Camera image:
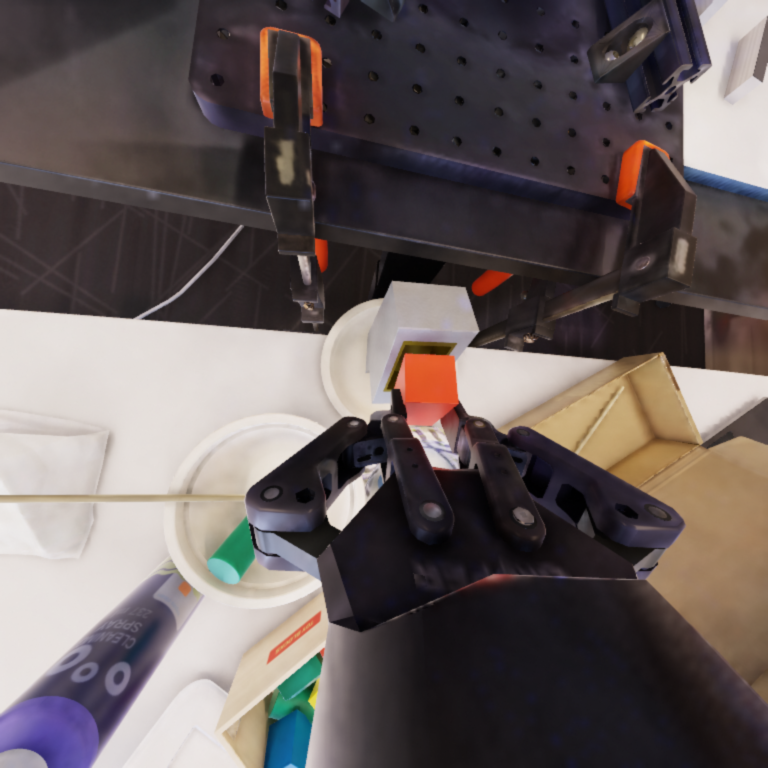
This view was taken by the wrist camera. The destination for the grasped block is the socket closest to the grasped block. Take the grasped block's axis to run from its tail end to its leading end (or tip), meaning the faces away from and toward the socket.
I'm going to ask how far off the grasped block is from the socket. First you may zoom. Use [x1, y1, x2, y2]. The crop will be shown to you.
[350, 290, 500, 440]
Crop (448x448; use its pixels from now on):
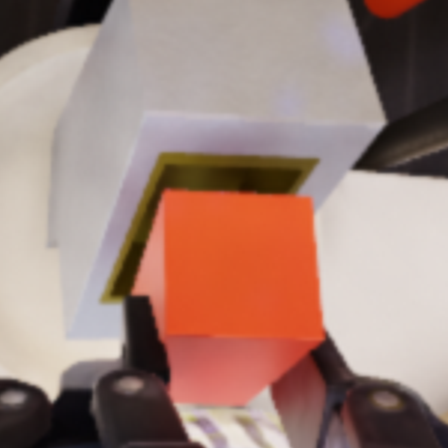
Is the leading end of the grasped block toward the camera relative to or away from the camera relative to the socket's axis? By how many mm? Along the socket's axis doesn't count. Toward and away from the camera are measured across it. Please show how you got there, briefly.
Leading end at [208, 251], socket at [194, 241]
Gap along the axis ≈ 7.8 mm
Pushed straight in, it lands at [203, 221]
Its miss has a component of 17.5 px toward the camera
Scale that way ≈ 2.08 px/mm
Offset = 17.5 / 2.08 = 8.4 mm
Answer: Toward, 8.4 mm
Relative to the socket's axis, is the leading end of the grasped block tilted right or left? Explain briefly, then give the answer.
Leading end at [208, 251]
20 mm back along its center line: [211, 335]
If it were straight, that would be at [222, 331]
The difference has a component of 11.3 px left
At about 4.65 px/mm, that's 11.3 / 4.65 = 2.4 mm
Its tail end leans asin(2.4 / 20) = 7° that way, so its leading end points right
Answer: Right
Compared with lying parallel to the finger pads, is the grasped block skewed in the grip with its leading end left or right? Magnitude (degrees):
Left, 2°
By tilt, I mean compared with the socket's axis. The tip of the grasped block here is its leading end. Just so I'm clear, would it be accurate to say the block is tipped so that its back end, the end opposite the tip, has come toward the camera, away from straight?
No
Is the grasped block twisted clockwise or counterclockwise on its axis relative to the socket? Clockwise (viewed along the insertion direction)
Counterclockwise
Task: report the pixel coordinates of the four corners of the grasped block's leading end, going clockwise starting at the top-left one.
[163, 188], [312, 195], [240, 296], [131, 292]
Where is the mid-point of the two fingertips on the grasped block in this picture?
[212, 336]
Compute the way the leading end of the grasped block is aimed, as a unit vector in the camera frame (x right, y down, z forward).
[0.01, -0.94, 0.35]
